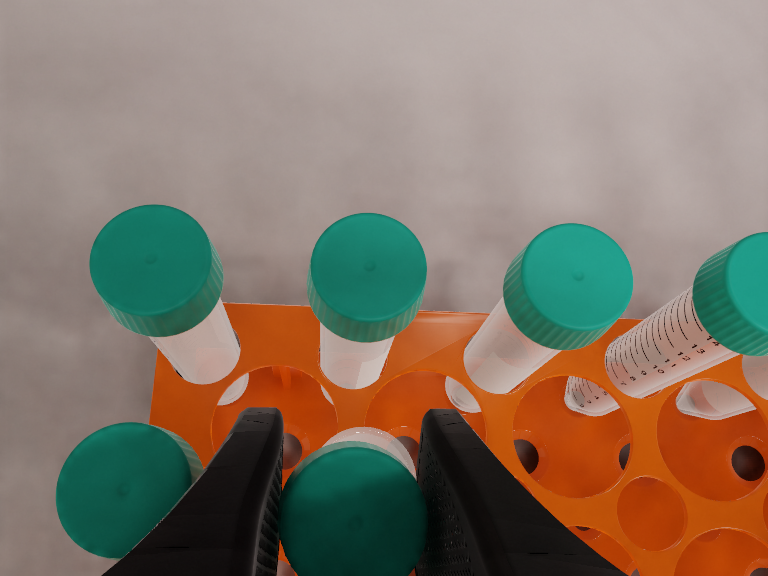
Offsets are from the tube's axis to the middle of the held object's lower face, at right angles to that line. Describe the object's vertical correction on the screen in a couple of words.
Move it up

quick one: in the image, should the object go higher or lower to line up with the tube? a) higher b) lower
a

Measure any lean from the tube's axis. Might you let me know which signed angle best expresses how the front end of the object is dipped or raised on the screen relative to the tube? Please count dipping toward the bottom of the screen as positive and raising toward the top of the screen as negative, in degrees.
-7°

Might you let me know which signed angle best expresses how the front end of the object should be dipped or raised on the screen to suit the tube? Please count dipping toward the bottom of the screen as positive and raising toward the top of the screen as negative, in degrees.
+7°

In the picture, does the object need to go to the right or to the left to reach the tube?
It needs to go to the right.

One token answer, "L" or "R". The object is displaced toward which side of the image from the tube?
L
